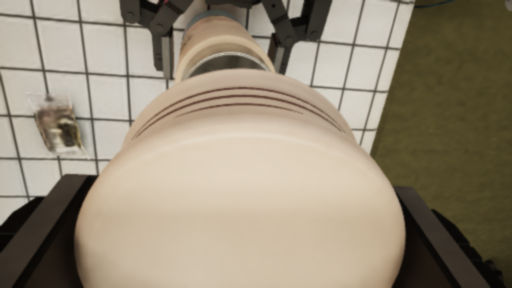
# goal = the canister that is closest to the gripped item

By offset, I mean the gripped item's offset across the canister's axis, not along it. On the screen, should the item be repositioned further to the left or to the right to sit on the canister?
It should be repositioned further to the right.
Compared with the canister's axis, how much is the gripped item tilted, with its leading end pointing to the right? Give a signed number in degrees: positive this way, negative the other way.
6
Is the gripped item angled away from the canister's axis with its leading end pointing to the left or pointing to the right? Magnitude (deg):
6° right
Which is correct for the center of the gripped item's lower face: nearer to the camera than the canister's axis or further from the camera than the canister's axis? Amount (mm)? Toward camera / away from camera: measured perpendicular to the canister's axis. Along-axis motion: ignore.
14.8 mm nearer
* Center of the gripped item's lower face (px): [241, 184]
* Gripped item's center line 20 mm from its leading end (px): [243, 236]
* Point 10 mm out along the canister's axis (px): [232, 109]
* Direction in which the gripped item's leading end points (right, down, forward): [-0.05, -0.47, 0.88]
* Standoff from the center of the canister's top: 100.1 mm
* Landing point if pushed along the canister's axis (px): [219, 79]
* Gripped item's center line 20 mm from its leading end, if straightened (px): [252, 235]
